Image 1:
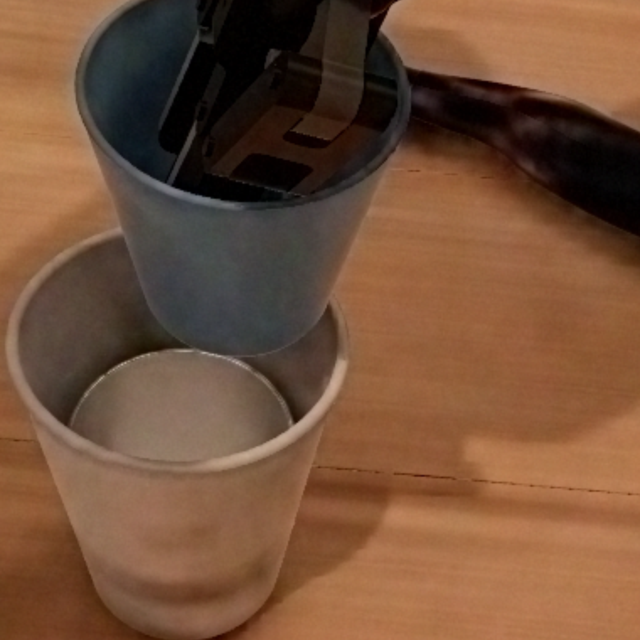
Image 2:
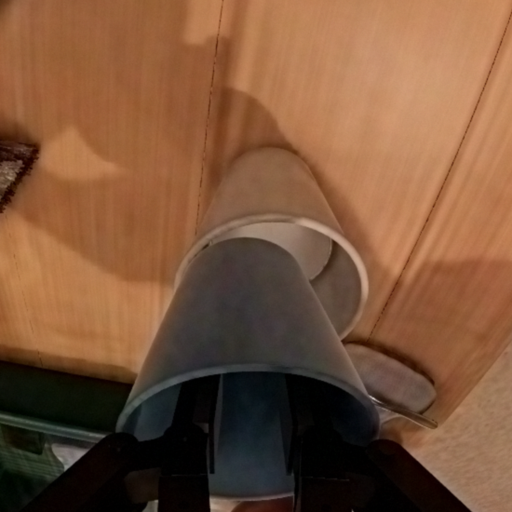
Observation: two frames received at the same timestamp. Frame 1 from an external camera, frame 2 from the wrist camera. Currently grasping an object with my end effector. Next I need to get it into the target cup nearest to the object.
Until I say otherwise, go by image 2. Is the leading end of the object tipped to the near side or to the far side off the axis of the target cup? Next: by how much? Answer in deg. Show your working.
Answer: Leading end at (243, 284)
50 mm back along its center line: (246, 375)
If it were straight, that would be at (238, 376)
The difference has a component of 0.7 px to the near side
At about 1.75 px/mm, that's 0.7 / 1.75 = 0.4 mm
Its tail end leans asin(0.4 / 50) = 0° that way
=> 0°
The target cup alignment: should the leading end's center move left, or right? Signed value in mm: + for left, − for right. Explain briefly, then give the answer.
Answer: Leading end at (243, 284), target cup at (270, 302)
Gap along the axis ≈ 6.5 mm
Pushed straight in, it lands at (244, 274)
Its miss has a component of 27.1 px left
Scale that way ≈ 2.22 px/mm
Offset = 27.1 / 2.22 = 12.2 mm
=> -12.2
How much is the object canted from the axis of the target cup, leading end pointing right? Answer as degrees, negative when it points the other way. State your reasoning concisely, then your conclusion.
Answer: Leading end at (243, 284)
50 mm back along its center line: (246, 375)
If it were straight, that would be at (238, 376)
The difference has a component of 7.7 px right
At about 2.84 px/mm, that's 7.7 / 2.84 = 2.7 mm
Its tail end leans asin(2.7 / 50) = 3° that way, so its leading end points left
=> -3
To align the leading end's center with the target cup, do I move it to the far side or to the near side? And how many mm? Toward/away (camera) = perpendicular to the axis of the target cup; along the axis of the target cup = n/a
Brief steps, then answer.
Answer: Image 2: leading end at (243, 284), target cup at (270, 302)
Image 1: leading end at (236, 287), target cup at (179, 337)
Let g be the gap along the axis, d the offset away from image 2's camera, and s the offset to the right in image 2
s ≈ -12.2 mm
In image 2 it looks -8.0 mm out along the axis: 0.68 g + 0.74 d + 0.03 s = -8.0
In image 1 it looks 16.1 mm across the axis (right is positive): -1.0 d + 0.01 s = 16.1
Solving: g = 6.4 mm, d = -16.2 mm
=> 16.2 mm to the far side
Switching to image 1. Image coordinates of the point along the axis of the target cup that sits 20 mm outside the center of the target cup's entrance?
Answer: (178, 288)
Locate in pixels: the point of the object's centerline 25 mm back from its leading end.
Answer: (239, 229)
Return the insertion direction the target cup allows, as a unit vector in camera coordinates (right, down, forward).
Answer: [-0.09, 0.69, 0.72]
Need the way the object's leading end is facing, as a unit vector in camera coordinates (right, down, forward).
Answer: [-0.10, 0.65, 0.75]
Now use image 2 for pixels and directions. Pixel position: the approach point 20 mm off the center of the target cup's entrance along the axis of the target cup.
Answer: (270, 333)
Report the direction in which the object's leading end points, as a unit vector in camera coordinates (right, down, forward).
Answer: [-0.02, -0.73, 0.68]
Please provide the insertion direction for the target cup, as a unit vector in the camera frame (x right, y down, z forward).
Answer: [0.04, -0.73, 0.68]
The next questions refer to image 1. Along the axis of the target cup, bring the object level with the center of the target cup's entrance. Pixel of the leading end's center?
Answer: (236, 303)
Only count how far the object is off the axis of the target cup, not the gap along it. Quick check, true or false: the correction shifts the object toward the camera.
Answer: True
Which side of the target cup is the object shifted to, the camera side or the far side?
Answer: The far side, 12.8 mm.
